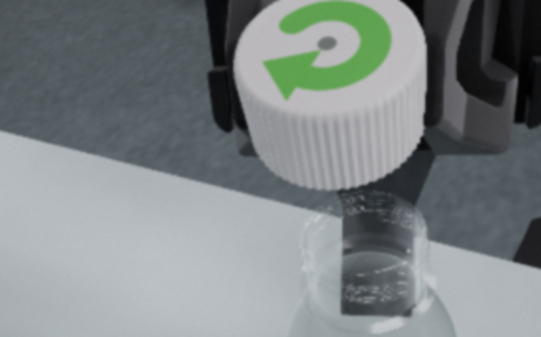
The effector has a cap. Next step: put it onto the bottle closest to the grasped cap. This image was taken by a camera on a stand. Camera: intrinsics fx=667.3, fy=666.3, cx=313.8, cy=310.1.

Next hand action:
Swing the cap's rear end 12 degrees to the far side, pivoting on its lower end. Move the cap 3 mm right and 4 mm to the far side. Then slide it straight on.
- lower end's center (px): [337, 120]
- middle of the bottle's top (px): [363, 230]
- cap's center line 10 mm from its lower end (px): [331, 77]
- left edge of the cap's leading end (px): [251, 130]
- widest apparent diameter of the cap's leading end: 175 px
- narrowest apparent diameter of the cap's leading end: 130 px
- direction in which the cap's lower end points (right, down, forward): [0.13, 0.46, 0.88]
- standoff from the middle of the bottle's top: 31 mm
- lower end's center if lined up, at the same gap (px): [355, 106]
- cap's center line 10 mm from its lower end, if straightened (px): [332, 69]
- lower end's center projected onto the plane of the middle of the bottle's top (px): [348, 243]
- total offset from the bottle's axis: 5 mm
